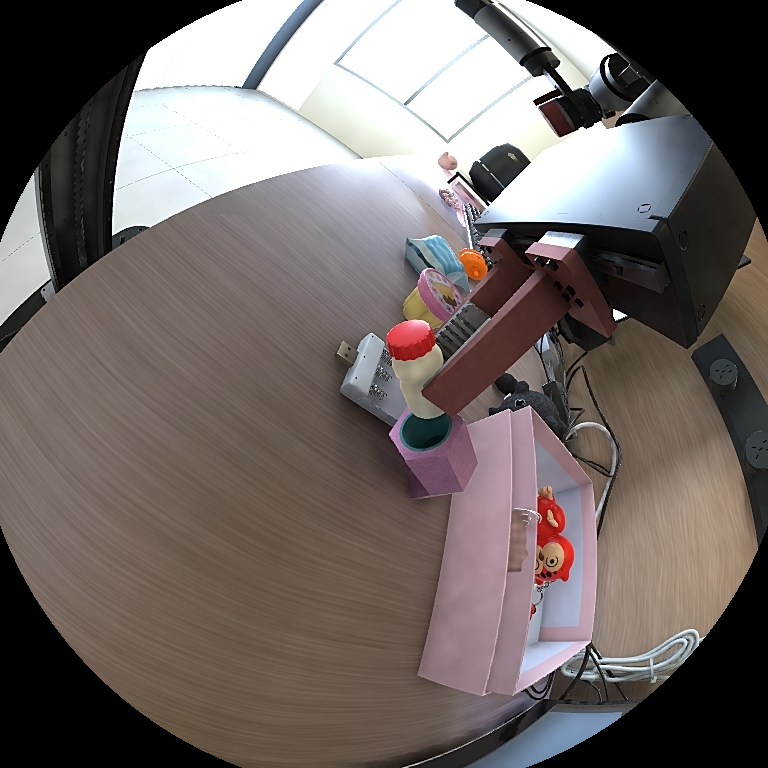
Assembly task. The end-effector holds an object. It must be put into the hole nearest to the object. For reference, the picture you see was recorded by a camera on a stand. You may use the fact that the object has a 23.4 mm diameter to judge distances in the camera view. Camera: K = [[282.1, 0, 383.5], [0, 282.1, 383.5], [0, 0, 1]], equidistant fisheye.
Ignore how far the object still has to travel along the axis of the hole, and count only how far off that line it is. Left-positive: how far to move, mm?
8 mm
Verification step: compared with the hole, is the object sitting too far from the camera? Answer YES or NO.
YES
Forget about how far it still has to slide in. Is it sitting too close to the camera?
No
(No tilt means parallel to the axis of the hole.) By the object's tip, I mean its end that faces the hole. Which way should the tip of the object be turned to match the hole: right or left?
Right
